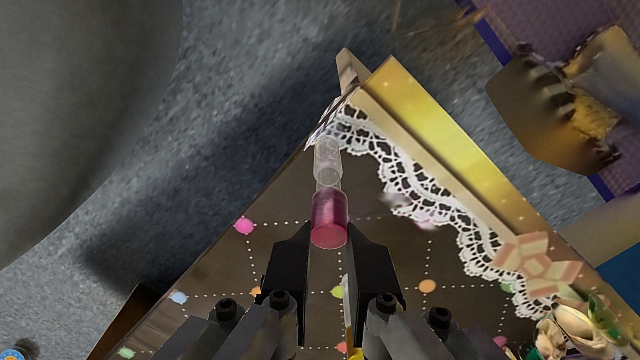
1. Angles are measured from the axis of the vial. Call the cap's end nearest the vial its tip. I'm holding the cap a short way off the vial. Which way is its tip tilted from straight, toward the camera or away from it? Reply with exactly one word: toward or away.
toward
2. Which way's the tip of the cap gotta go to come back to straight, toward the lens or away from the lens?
Away
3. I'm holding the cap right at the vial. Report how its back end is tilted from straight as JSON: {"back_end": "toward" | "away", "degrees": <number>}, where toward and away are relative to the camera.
{"back_end": "away", "degrees": 15}
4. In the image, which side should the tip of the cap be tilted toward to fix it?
Left
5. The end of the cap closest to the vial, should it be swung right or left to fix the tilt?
It should be swung left.
